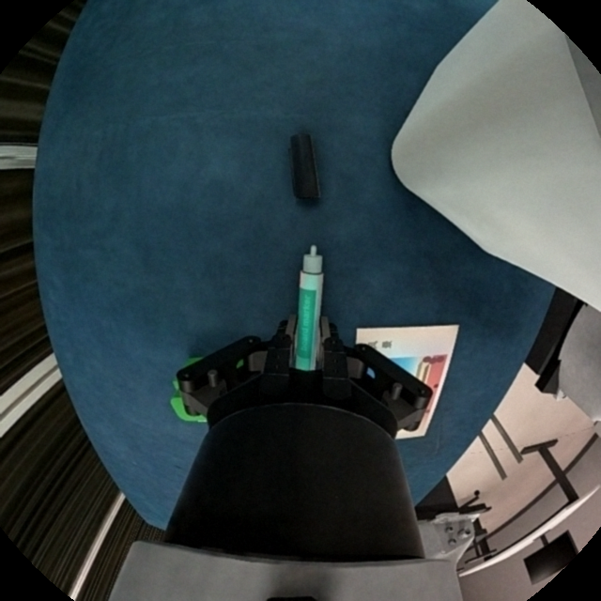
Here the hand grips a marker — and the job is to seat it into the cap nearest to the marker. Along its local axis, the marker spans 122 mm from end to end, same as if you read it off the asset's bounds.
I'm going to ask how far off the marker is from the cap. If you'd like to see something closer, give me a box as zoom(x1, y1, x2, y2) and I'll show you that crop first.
zoom(180, 130, 360, 310)
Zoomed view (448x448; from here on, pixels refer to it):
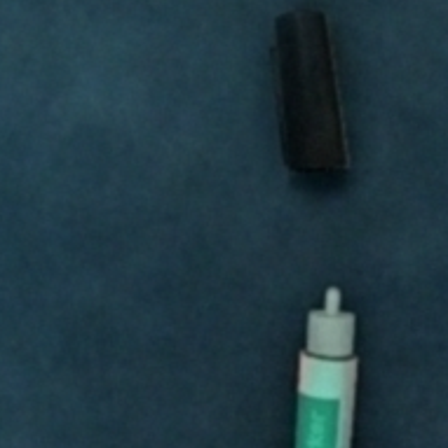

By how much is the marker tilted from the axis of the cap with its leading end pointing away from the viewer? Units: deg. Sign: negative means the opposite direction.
2

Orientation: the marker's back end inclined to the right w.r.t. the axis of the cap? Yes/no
No

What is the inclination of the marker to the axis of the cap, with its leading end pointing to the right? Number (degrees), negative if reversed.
10

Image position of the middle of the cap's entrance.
[319, 169]

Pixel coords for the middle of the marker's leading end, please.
[333, 287]

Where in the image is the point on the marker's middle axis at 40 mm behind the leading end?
[324, 423]

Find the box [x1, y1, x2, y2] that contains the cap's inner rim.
[293, 166, 345, 172]

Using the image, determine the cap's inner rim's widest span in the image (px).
52 px

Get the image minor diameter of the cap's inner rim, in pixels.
2 px

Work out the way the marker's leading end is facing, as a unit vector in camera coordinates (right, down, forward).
[0.05, -0.94, -0.33]

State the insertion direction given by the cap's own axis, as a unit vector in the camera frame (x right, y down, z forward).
[-0.12, -0.93, -0.34]

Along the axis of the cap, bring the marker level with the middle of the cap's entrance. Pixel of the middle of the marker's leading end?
[320, 169]

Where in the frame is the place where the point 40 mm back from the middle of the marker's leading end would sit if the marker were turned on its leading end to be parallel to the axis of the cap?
[347, 422]
